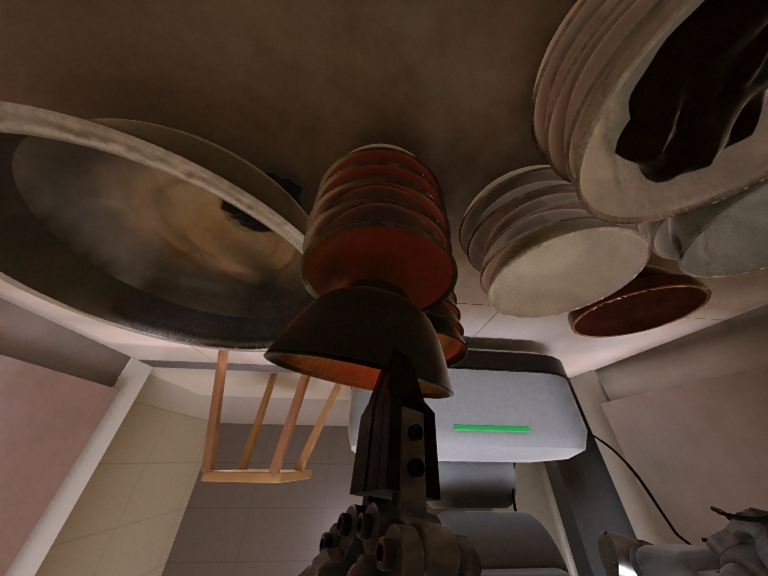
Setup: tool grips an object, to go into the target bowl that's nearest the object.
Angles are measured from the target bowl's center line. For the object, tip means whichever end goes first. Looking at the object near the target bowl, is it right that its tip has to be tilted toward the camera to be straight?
No
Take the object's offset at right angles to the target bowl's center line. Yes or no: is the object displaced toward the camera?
No
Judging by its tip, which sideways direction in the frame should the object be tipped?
Left
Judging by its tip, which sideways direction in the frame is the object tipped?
Right
